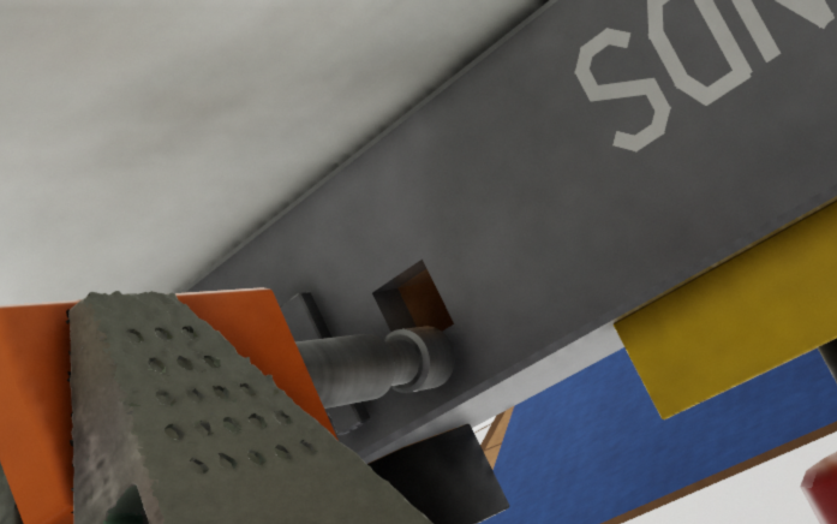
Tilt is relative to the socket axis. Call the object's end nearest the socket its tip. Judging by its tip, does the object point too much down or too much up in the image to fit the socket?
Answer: down

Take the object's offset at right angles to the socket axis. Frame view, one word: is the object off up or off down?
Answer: down

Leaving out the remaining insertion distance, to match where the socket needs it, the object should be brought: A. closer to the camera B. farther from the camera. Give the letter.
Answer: B

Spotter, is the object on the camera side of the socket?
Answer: Yes
